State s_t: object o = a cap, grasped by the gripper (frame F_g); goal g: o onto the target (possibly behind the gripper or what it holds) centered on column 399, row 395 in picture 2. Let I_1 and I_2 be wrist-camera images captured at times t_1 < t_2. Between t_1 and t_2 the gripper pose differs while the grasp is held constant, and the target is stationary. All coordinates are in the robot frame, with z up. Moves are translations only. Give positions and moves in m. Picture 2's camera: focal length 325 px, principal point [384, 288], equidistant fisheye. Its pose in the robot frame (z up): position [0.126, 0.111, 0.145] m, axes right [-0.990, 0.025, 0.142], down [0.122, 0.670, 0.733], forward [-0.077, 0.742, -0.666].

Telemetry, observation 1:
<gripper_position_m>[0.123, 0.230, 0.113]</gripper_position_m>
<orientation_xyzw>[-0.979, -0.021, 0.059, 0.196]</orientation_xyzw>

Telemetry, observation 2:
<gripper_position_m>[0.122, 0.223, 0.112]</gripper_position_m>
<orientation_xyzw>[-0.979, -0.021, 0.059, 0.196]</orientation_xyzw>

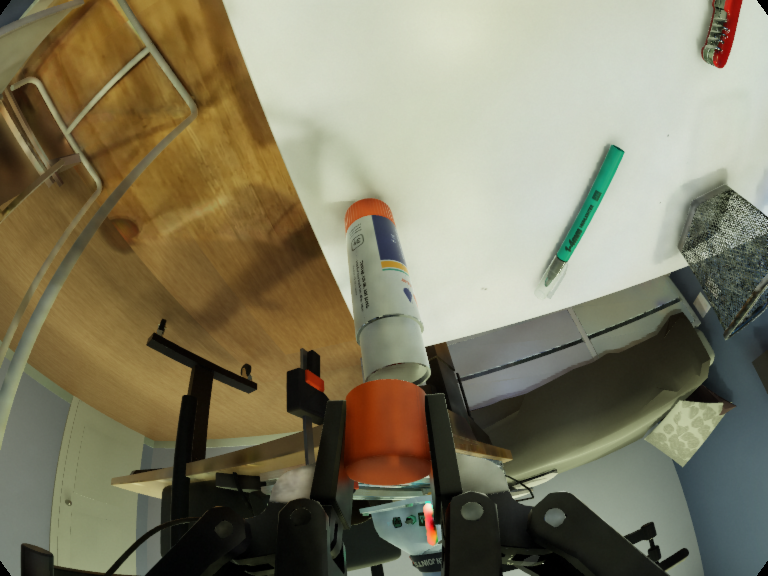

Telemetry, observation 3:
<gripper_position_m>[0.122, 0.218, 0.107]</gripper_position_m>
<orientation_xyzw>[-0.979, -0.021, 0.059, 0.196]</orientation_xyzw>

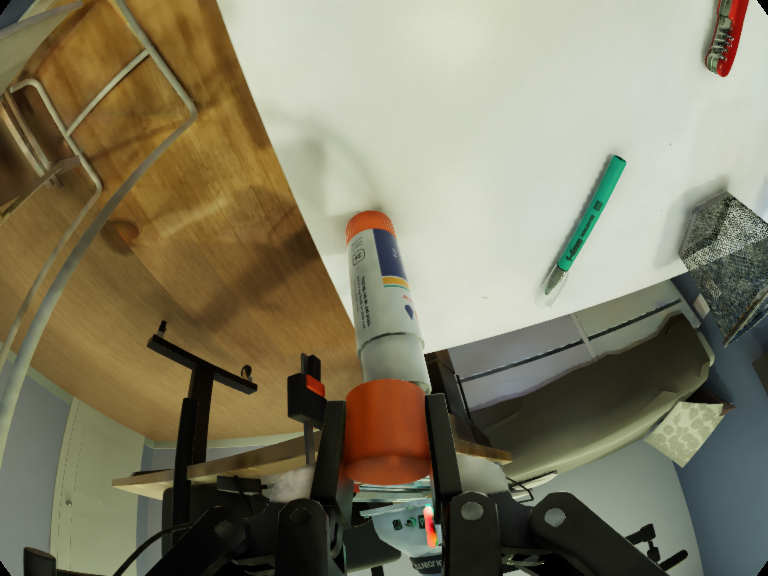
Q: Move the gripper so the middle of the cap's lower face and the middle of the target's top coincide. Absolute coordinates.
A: [0.116, 0.226, 0.102]
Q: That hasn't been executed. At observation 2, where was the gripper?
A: [0.122, 0.223, 0.112]
